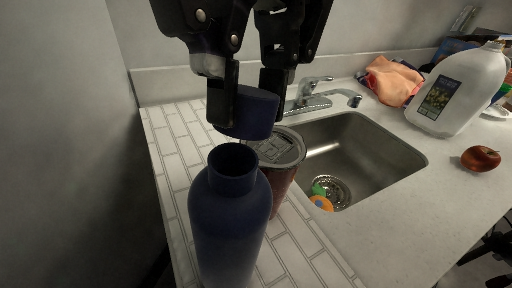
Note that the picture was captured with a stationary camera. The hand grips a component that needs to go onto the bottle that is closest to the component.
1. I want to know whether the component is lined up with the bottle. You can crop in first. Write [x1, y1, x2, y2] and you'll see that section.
[170, 40, 310, 180]
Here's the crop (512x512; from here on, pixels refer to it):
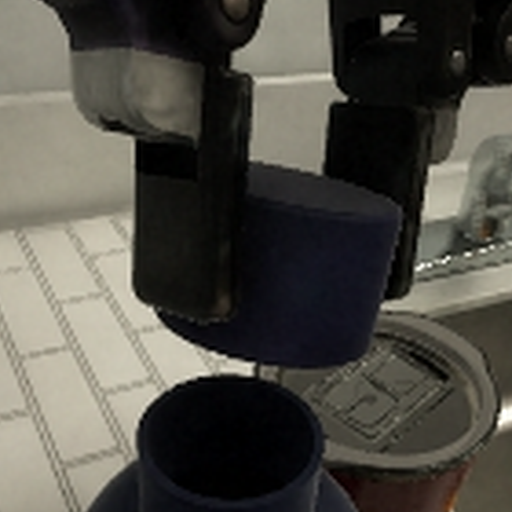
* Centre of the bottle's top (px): (231, 435)
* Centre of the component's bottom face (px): (263, 325)
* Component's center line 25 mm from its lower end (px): (287, 196)
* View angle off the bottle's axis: 45°
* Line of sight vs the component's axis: 71°
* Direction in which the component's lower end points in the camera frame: [-0.20, 0.90, 0.39]
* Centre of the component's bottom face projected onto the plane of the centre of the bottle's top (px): (258, 390)
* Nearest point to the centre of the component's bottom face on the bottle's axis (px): (235, 368)

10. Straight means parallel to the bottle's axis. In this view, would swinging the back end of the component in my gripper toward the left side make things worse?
No

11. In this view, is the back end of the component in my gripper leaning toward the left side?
No

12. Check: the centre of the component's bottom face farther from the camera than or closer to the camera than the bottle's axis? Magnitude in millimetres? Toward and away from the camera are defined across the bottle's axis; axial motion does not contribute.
Farther, 13.6 mm

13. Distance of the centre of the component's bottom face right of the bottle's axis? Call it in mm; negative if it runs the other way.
4.6

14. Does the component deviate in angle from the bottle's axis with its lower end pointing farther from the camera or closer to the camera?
Closer
